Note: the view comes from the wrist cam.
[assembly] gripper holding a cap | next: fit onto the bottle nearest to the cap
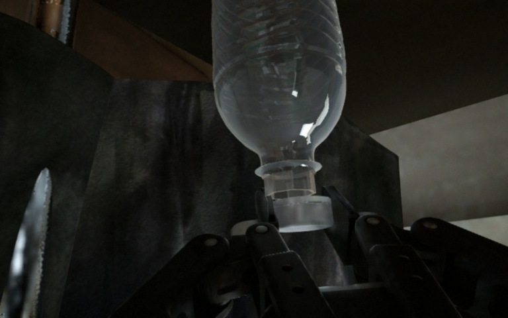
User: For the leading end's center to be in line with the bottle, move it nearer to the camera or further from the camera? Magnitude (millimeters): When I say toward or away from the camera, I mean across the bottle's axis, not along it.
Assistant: Can't tell exactly from this view: probably between 11.0 mm nearer and 1.0 mm nearer. I'd look again from closer, or from another side.
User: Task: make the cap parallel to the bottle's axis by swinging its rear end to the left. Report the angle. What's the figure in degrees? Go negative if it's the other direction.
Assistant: 0
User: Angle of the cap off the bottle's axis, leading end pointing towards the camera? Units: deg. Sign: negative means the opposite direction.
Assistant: 0
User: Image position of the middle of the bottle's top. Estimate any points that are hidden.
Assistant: (290, 194)
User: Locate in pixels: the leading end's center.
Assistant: (299, 202)
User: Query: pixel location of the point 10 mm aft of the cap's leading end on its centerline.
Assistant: (301, 223)
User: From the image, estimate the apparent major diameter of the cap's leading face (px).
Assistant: 63
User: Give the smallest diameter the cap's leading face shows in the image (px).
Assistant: 11
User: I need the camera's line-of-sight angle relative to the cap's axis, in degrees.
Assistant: 80
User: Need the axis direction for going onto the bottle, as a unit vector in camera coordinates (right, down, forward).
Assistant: [-0.06, -0.95, 0.30]
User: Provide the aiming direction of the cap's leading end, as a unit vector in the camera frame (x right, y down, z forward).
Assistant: [-0.07, -0.95, 0.31]
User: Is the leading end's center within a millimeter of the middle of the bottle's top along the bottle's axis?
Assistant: no
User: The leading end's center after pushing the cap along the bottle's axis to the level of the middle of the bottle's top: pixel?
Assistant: (298, 195)
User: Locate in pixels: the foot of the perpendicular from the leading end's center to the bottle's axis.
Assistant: (291, 201)
